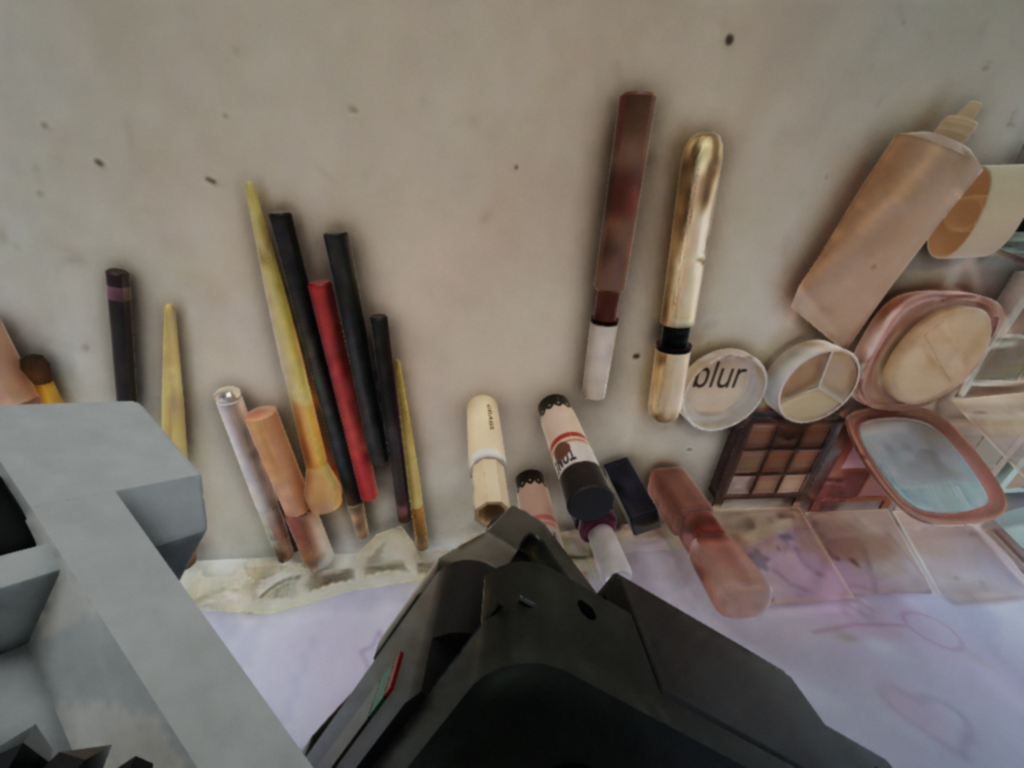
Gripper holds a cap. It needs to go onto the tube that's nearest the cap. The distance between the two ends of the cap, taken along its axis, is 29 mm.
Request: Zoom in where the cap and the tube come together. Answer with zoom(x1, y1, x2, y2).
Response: zoom(440, 480, 550, 590)
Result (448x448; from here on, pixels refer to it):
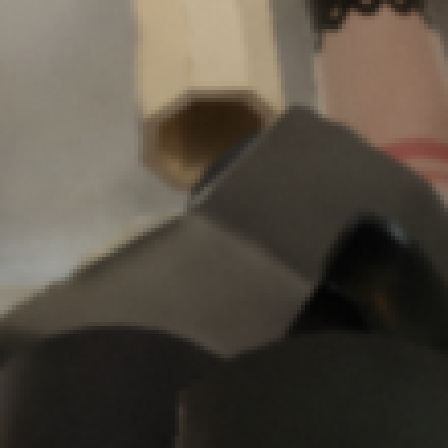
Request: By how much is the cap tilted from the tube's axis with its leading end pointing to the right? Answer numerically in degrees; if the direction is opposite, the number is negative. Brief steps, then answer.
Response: Leading end at (279, 193)
10 mm back along its center line: (315, 275)
If it were straight, that would be at (291, 282)
The difference has a component of 24.2 px to the right
At about 11.47 px/mm, that's 24.2 / 11.47 = 2.1 mm
Its back end leans asin(2.1 / 10) = 12° that way, so its leading end points to the left
Answer: -12
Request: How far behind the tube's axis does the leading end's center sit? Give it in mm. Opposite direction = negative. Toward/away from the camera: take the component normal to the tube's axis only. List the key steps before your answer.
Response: Leading end at (279, 193), tube at (213, 141)
Gap along the axis ≈ 4.6 mm
Pushed straight on, it lands at (274, 155)
Its miss has a component of 22.4 px away from the viewer
Scale that way ≈ 7.71 px/mm
Offset = 22.4 / 7.71 = 2.9 mm
Answer: 2.9
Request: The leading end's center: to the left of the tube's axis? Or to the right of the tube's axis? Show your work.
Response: Leading end at (279, 193), tube at (213, 141)
Gap along the axis ≈ 4.6 mm
Pushed straight on, it lands at (274, 155)
Its miss has a component of 59.1 px to the right
Scale that way ≈ 10.63 px/mm
Offset = 59.1 / 10.63 = 5.6 mm
Answer: Right
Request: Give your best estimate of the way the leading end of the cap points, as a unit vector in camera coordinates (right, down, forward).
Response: [-0.32, -0.42, 0.85]
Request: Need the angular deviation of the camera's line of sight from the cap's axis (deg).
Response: 48
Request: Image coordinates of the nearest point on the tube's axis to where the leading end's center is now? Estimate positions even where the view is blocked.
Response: (217, 179)
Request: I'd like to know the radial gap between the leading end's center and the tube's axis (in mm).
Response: 6.3
